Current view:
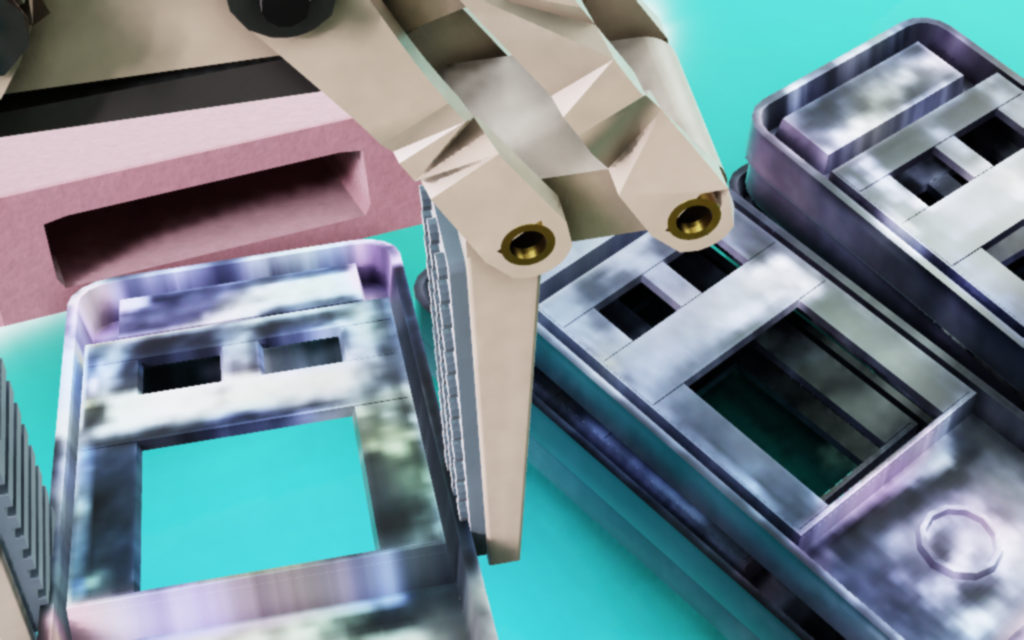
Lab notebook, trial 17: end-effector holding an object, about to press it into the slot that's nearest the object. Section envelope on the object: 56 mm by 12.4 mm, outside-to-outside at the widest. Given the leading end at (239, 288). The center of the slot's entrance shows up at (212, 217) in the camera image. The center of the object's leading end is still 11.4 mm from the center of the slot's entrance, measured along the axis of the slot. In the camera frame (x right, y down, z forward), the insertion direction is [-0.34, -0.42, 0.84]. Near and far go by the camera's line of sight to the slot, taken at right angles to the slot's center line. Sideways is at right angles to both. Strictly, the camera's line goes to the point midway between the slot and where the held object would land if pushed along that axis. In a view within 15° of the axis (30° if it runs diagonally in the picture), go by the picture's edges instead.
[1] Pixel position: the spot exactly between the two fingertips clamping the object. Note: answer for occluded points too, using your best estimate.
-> (261, 556)
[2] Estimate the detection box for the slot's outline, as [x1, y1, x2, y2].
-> [42, 147, 372, 289]
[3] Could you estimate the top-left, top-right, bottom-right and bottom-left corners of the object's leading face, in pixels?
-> (88, 281), (376, 236), (385, 295), (102, 340)
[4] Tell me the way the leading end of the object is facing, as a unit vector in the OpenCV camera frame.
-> [-0.17, -0.48, 0.86]
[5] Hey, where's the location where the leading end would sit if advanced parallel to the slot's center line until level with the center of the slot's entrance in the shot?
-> (225, 262)
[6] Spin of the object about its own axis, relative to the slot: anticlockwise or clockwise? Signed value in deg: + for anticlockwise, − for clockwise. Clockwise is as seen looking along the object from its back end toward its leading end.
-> 0
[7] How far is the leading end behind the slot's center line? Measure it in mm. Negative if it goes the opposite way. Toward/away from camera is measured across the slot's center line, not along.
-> 8.9
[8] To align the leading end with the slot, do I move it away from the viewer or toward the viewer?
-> toward
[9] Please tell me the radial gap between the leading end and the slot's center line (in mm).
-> 9.0 mm
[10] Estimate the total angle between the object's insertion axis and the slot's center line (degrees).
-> 11°
